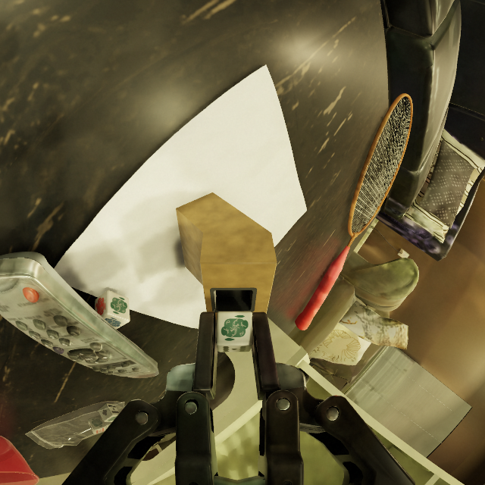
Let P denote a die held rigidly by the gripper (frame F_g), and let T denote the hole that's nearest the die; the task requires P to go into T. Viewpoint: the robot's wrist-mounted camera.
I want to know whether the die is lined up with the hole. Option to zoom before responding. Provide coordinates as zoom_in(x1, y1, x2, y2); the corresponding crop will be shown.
zoom_in(160, 250, 290, 380)
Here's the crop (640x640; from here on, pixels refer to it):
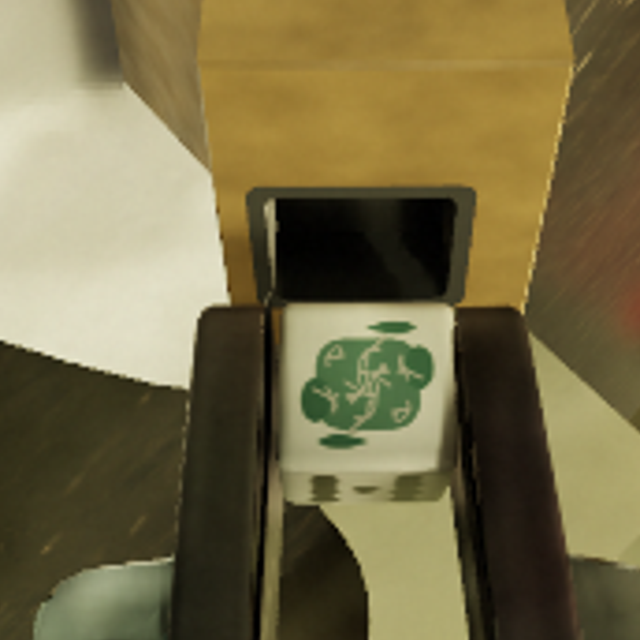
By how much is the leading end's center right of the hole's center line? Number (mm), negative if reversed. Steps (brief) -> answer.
Leading end at (365, 328), hole at (360, 251)
Gap along the axis ≈ 13.0 mm
Pushed straight in, it lands at (362, 219)
Its miss has a component of 2.6 px right
Scale that way ≈ 9.53 px/mm
Offset = 2.6 / 9.53 = 0.3 mm
Final answer: +0.3
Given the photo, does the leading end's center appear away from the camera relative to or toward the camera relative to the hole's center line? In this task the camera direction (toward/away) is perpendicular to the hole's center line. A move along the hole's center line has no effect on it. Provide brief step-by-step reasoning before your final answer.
Leading end at (365, 328), hole at (360, 251)
Gap along the axis ≈ 13.0 mm
Pushed straight in, it lands at (362, 219)
Its miss has a component of 32.5 px toward the camera
Scale that way ≈ 5.42 px/mm
Offset = 32.5 / 5.42 = 6.0 mm
Final answer: Toward
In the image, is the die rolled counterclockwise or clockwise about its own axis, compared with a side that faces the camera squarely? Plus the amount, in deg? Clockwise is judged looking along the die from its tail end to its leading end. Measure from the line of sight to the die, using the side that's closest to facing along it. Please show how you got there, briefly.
Across its leading end, its midline runs from (282, 327) to (447, 327)
Square to the camera, that would run from (282, 328) to (447, 326)
So it's rolled about 2° clockwise
Final answer: 2° clockwise
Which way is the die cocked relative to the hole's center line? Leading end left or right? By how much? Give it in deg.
0°
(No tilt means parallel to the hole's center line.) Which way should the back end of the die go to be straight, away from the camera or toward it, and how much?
Toward the camera, 11 degrees.
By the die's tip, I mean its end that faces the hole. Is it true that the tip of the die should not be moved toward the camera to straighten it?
Yes
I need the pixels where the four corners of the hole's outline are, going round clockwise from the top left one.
(264, 197), (458, 196), (446, 298), (273, 299)
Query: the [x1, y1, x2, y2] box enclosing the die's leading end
[280, 298, 455, 353]
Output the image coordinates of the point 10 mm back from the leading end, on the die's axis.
(367, 427)
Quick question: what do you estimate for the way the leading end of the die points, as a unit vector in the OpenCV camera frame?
[-0.03, -0.81, 0.59]
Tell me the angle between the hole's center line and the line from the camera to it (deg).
56
